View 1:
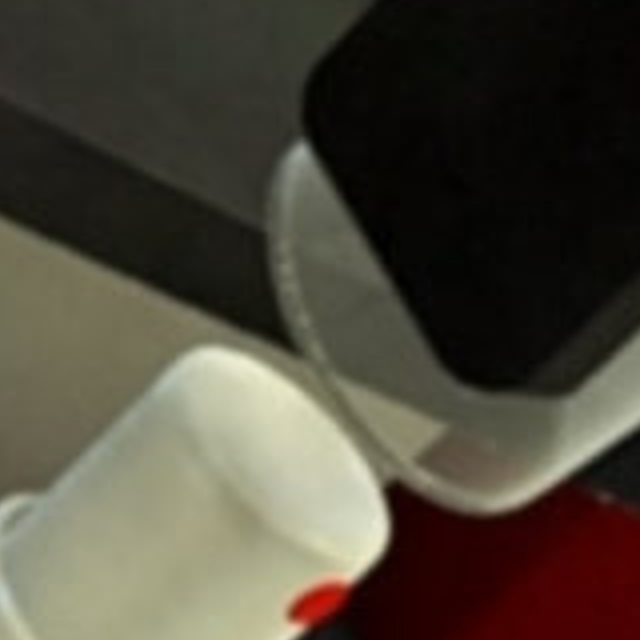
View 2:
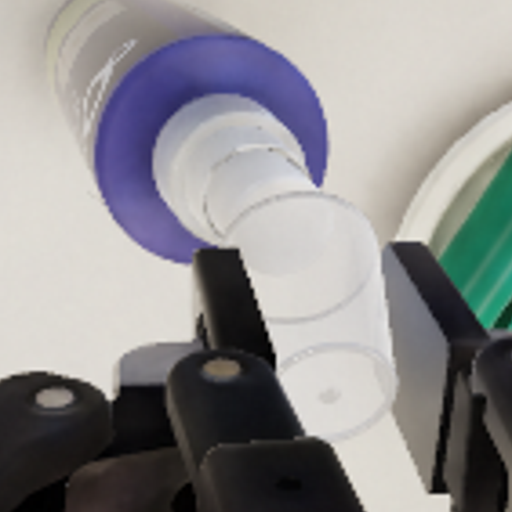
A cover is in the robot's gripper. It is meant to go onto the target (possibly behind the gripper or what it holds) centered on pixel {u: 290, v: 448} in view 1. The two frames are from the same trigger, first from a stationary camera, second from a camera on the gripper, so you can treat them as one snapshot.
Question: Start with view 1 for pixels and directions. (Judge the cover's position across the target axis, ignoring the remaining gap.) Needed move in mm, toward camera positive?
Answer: -2 mm

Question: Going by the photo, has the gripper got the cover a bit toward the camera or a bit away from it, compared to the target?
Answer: A bit toward the camera, 2 mm.

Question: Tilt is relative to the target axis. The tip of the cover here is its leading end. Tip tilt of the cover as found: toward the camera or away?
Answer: As found, the tip is tilted 14° away from the camera.

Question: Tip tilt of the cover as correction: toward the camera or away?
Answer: As correction, the tip should be tilted 14° toward the camera.

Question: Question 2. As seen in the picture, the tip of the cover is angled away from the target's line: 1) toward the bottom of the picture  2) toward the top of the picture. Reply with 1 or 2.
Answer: 2

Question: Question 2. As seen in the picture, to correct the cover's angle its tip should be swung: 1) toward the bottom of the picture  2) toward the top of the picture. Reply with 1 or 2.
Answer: 1

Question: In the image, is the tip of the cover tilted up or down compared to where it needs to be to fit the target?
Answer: up
